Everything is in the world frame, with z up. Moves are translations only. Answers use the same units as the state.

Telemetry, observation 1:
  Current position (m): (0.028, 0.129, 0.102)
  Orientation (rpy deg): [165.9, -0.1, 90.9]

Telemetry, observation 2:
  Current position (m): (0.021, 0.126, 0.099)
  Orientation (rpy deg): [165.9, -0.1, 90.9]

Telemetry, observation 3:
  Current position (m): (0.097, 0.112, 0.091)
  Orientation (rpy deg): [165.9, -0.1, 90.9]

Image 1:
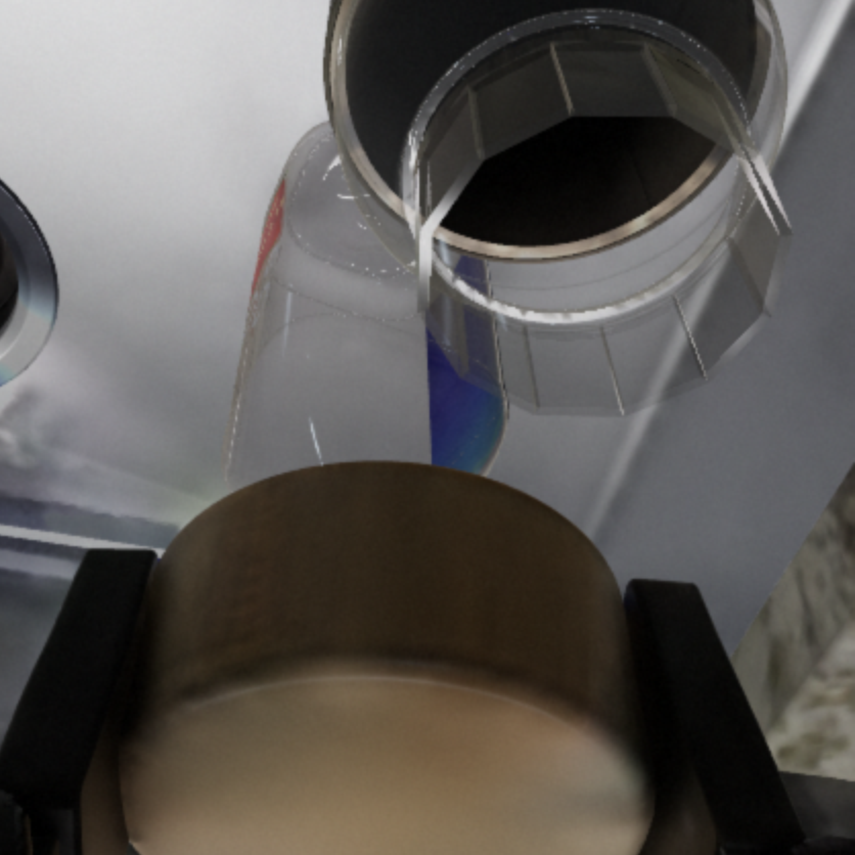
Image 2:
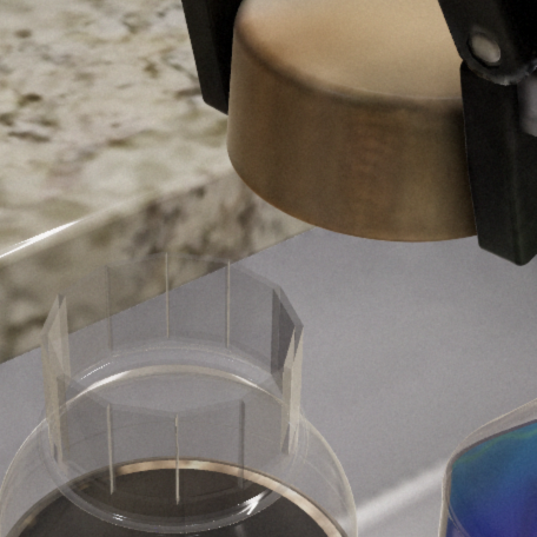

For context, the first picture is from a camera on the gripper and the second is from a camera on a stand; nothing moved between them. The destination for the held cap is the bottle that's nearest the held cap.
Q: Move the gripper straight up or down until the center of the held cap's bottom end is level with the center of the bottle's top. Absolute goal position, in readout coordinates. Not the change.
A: (0.097, 0.112, 0.056)
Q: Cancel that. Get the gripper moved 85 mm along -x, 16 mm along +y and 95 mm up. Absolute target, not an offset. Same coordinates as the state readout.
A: (0.012, 0.128, 0.186)
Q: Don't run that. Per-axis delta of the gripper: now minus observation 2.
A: (0.076, -0.014, -0.008)
